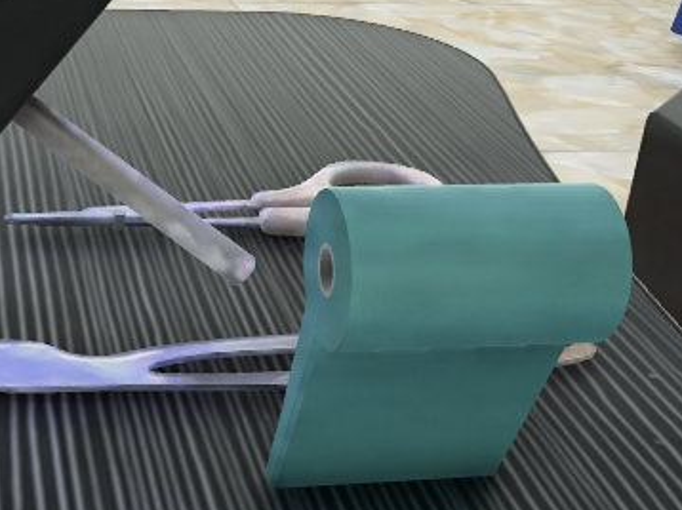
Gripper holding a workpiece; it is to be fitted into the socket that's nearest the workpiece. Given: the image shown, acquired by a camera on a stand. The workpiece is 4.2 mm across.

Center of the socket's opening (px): (326, 269)
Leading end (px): (247, 273)
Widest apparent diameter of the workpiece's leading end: 34 px
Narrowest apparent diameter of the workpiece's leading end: 9 px
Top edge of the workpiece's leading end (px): (256, 259)
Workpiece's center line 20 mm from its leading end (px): (115, 176)
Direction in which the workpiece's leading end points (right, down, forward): [0.79, 0.58, 0.21]
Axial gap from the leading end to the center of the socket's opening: 9 mm
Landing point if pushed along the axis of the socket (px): (321, 271)

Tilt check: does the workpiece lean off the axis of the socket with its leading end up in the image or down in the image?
Down

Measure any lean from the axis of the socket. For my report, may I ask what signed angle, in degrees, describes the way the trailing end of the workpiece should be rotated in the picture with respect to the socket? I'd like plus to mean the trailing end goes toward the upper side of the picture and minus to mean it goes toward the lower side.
-36.5°

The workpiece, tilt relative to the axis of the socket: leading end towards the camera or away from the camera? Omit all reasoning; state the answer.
Away

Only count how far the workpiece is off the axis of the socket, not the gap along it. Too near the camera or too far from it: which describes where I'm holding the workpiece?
Too far from it.

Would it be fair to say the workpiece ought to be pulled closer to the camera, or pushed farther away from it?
pulled
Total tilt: 36.8°
